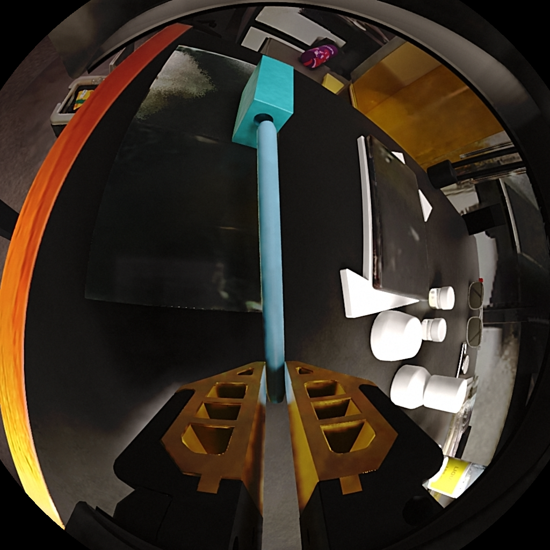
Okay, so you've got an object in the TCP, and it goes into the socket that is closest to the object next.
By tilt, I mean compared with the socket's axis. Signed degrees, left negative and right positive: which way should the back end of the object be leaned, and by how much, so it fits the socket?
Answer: -6°

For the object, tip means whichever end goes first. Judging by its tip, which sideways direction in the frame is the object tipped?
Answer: Left

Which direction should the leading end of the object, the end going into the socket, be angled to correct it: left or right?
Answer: right

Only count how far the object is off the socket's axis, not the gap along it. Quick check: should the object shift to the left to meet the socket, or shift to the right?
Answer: It should shift to the left.

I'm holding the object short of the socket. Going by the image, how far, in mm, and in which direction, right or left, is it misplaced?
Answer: 1.8 mm, right

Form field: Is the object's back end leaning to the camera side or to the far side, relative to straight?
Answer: The back end leans 5° to the far side.

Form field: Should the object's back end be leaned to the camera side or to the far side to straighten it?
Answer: The back end should be leaned 5° to the camera side.

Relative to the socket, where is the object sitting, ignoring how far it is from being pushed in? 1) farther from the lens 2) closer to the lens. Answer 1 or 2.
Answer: 2

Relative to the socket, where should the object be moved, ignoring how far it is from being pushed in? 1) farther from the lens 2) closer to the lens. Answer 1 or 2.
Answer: 1

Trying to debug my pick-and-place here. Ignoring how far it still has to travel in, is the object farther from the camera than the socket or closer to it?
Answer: Closer
